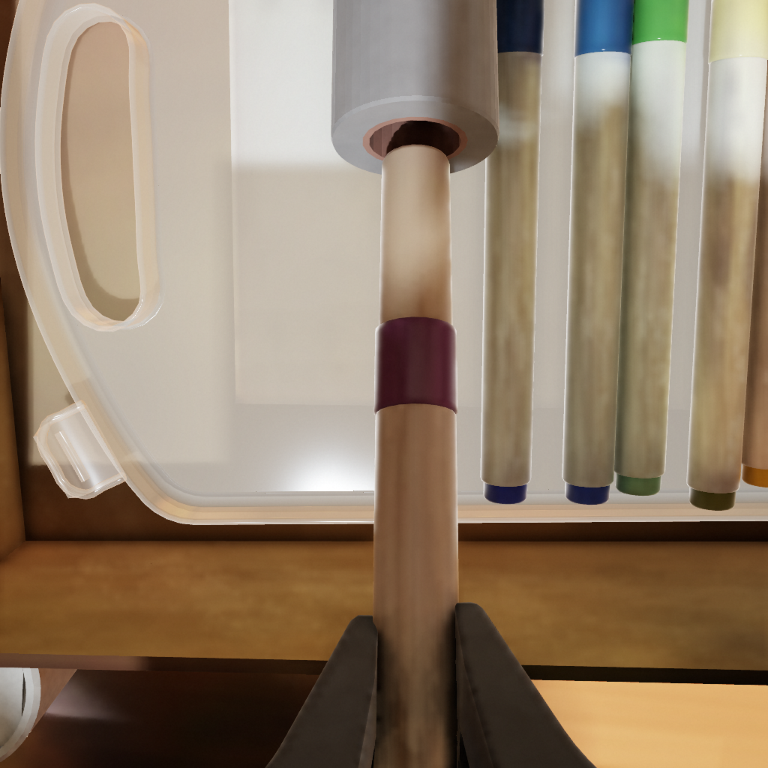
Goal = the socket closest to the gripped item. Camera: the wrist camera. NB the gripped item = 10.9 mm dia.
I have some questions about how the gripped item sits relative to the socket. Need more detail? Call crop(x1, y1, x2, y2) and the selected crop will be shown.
crop(120, 0, 580, 460)
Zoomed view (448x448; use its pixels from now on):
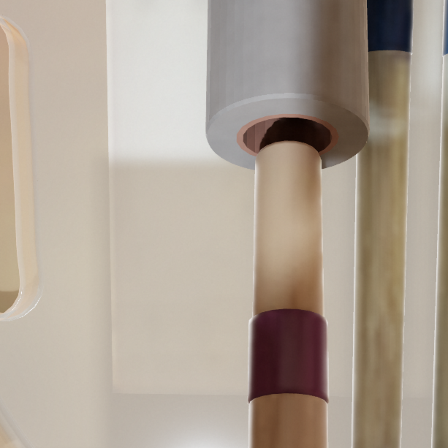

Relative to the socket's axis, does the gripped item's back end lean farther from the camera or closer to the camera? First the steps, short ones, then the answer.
Leading end at [288, 156]
30 mm back along its center line: [288, 347]
If it were straight, that would be at [288, 354]
The difference has a component of 5.3 px closer to the camera
At about 1.61 px/mm, that's 5.3 / 1.61 = 3.3 mm
Its back end leans asin(3.3 / 30) = 6° that way, so its leading end points farther from the camera
Answer: Closer

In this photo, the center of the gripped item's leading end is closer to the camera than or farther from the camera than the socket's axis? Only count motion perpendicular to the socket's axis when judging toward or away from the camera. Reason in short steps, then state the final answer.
Leading end at [288, 156], socket at [287, 139]
Gap along the axis ≈ 3.1 mm
Pushed straight in, it lands at [288, 136]
Its miss has a component of 2.3 px closer to the camera
Scale that way ≈ 3.13 px/mm
Offset = 2.3 / 3.13 = 0.7 mm
Answer: Closer

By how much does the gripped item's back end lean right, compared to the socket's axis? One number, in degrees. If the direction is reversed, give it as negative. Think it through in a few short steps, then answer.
Leading end at [288, 156]
30 mm back along its center line: [288, 347]
If it were straight, that would be at [288, 354]
The difference has a component of 0.6 px left
At about 7.2 px/mm, that's 0.6 / 7.2 = 0.1 mm
Its back end leans asin(0.1 / 30) = 0° that way
Answer: 0

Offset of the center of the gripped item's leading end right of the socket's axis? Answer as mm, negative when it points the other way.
0.1

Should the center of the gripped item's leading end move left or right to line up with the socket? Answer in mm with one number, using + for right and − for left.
-0.1
